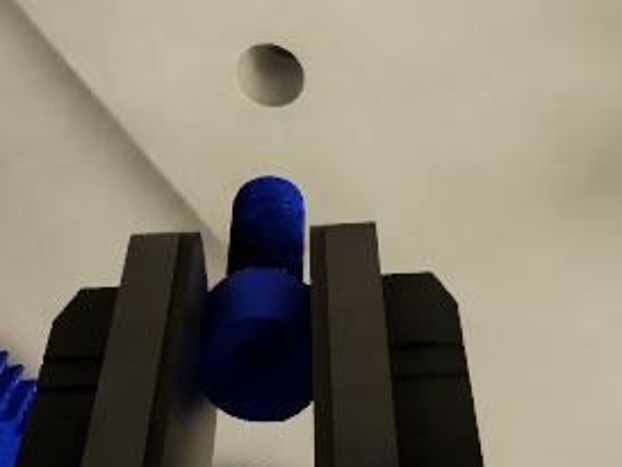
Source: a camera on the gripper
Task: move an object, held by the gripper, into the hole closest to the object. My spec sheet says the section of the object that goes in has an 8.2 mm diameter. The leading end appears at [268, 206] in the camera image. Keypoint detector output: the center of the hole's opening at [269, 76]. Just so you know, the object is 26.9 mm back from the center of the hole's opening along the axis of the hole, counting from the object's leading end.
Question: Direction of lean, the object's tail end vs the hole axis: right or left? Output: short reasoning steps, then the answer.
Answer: Leading end at [268, 206]
20 mm back along its center line: [262, 316]
If it were straight, that would be at [228, 312]
The difference has a component of 32.9 px right
At about 9.9 px/mm, that's 32.9 / 9.9 = 3.3 mm
Its tail end leans asin(3.3 / 20) = 9° that way, so its leading end points left
Answer: right
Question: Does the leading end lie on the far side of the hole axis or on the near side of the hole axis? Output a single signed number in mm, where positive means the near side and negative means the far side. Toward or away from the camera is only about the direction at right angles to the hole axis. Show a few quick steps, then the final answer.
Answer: Leading end at [268, 206], hole at [269, 76]
Gap along the axis ≈ 26.9 mm
Pushed straight in, it lands at [311, 93]
Its miss has a component of 0.2 px to the far side
Scale that way ≈ 6.72 px/mm
Offset = 0.2 / 6.72 = 0.0 mm
Answer: 0.0
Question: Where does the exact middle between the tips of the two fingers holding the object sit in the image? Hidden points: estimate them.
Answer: [261, 348]
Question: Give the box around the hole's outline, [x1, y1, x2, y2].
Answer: [235, 44, 303, 106]
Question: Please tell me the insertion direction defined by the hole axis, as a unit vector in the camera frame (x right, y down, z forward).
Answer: [0.23, -0.34, 0.91]
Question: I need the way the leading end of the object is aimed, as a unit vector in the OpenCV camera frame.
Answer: [0.06, -0.35, 0.93]
